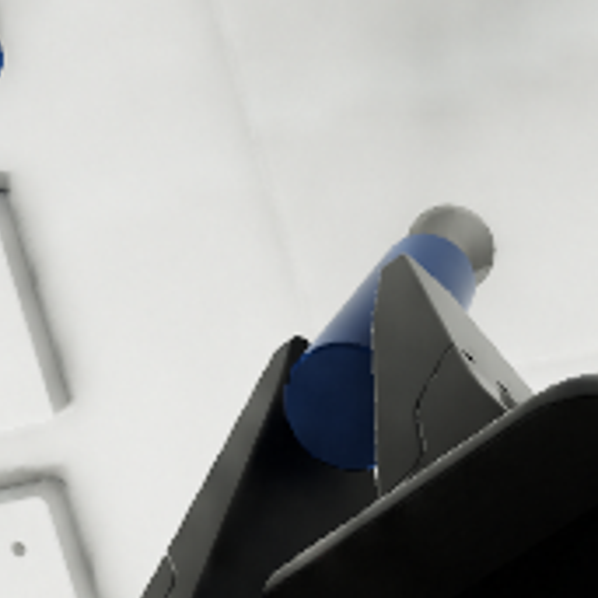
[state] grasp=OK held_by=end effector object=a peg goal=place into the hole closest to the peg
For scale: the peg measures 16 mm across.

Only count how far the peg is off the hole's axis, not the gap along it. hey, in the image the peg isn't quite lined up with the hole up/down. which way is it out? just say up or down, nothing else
up
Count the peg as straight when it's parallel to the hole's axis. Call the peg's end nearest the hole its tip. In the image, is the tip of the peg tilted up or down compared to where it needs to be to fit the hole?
up
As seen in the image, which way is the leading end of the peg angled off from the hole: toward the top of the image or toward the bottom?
top
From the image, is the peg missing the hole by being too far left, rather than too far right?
No
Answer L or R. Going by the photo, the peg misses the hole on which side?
R
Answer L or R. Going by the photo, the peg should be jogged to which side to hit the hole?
L
